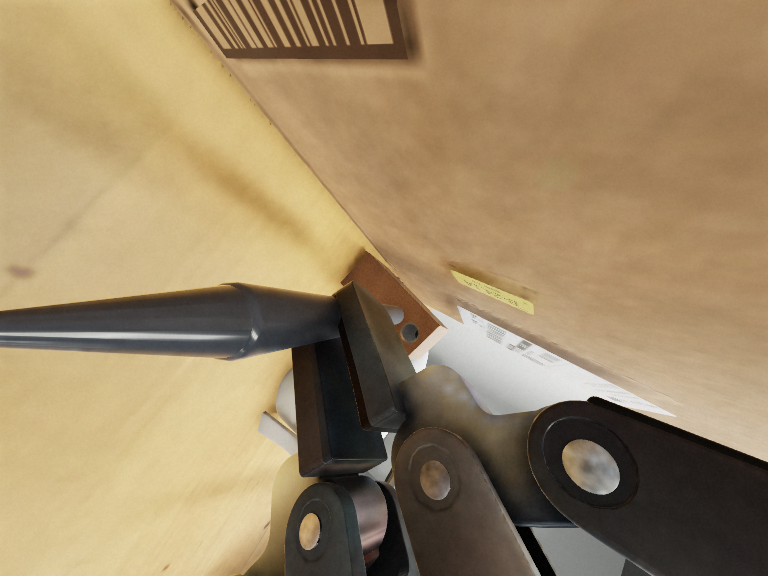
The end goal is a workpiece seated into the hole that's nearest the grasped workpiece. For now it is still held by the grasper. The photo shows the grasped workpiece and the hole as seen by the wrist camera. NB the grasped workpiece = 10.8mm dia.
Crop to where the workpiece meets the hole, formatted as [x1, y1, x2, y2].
[350, 260, 450, 360]
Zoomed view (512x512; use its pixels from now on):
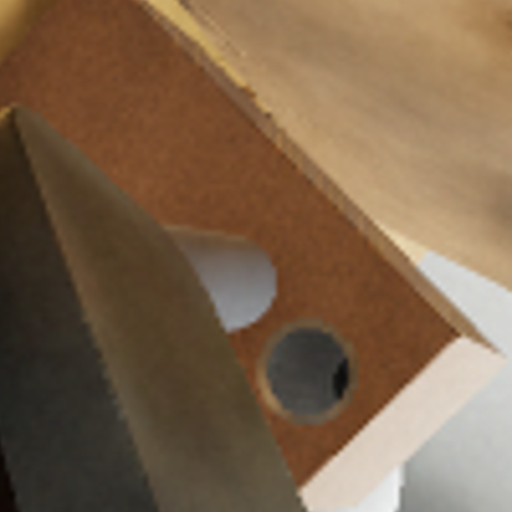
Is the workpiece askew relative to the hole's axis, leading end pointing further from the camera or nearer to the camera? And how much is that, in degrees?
11° further
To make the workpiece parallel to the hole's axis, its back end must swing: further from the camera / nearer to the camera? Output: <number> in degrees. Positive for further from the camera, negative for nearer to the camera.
11
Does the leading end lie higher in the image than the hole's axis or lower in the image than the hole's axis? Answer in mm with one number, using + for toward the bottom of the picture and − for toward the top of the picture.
-8.1
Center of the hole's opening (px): (307, 371)
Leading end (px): (232, 281)
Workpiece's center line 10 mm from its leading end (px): (215, 282)
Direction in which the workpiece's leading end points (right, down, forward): [0.23, 0.10, 0.97]
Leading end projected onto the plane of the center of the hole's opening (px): (311, 311)
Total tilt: 12°
